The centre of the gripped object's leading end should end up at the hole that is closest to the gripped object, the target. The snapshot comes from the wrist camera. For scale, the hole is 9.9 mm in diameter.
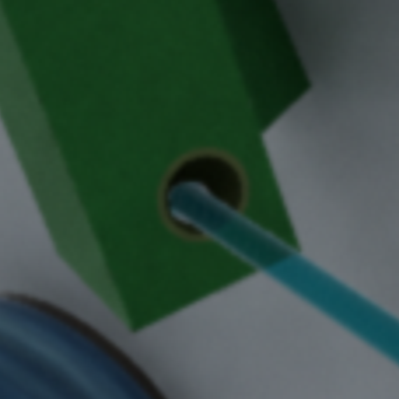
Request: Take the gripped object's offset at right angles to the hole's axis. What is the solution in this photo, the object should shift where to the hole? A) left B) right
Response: B

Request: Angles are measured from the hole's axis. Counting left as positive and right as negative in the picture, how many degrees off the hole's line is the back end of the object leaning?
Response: -3°

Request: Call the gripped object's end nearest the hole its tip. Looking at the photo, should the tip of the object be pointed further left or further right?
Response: It should be pointed further right.

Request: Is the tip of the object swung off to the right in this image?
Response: No.

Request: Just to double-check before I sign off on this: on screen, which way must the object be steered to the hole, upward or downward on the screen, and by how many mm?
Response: Downward, 1 mm
